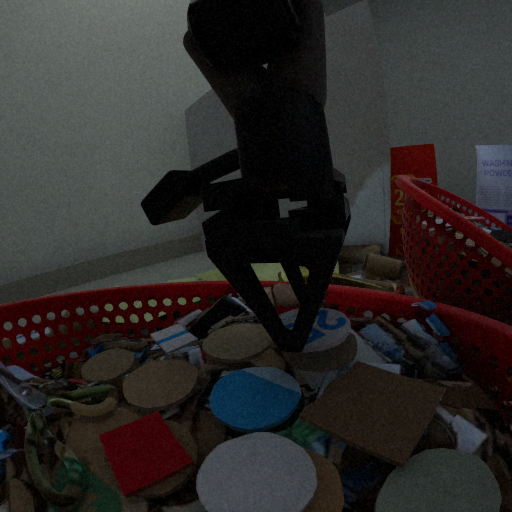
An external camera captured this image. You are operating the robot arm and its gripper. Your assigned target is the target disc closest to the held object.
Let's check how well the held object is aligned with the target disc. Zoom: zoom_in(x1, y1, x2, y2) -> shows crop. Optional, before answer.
zoom_in(200, 230, 390, 420)
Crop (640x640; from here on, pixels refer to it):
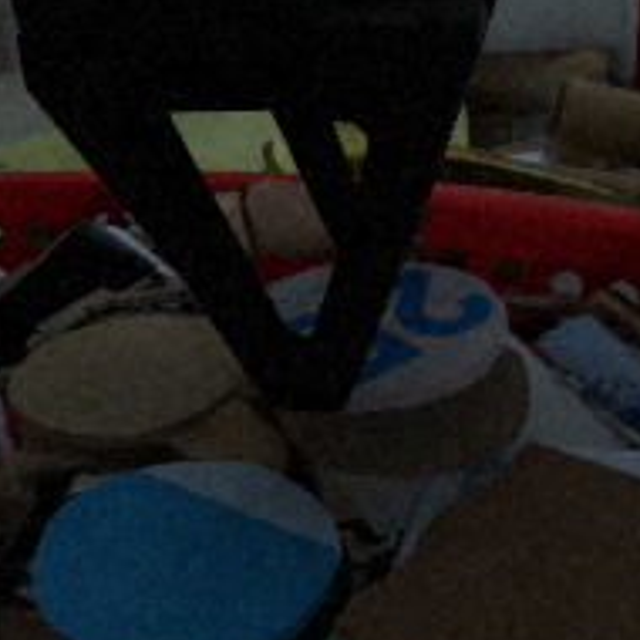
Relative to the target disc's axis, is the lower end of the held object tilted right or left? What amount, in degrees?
Left, 1.0 degrees
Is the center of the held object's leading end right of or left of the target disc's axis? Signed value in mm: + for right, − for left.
-6.6
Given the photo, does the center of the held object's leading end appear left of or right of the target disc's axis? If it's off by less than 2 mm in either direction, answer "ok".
Left
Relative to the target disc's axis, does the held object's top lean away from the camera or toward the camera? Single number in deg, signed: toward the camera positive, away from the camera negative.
0.1
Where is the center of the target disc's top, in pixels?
(402, 385)
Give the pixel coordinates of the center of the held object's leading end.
(369, 333)
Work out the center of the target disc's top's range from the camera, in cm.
19.4 cm
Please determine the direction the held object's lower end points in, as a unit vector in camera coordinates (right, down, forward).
[0.11, 0.97, 0.22]
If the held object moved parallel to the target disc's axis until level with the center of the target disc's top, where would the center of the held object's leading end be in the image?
(371, 384)
